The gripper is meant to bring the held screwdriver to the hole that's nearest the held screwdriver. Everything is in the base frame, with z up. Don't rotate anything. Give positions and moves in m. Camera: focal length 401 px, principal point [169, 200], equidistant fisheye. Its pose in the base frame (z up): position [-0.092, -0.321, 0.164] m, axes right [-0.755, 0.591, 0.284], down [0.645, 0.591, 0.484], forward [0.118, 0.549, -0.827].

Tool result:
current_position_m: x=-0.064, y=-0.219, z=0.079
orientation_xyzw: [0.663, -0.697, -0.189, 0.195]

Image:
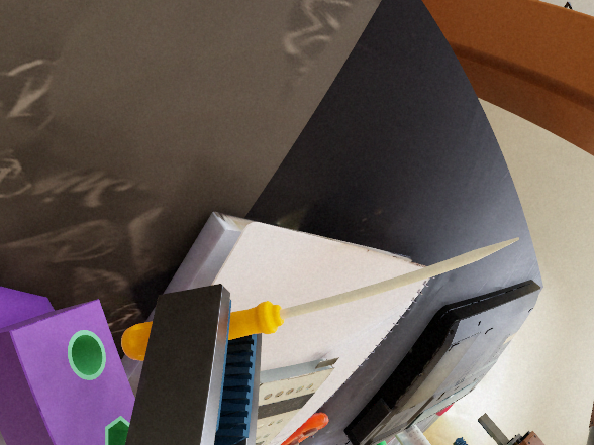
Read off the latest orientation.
[0.663, -0.697, -0.189, 0.195]

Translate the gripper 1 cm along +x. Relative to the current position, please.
x=0.010, y=0.000, z=0.000

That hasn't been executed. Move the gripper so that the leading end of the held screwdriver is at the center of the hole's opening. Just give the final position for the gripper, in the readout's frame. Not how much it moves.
x=-0.040, y=-0.215, z=0.066
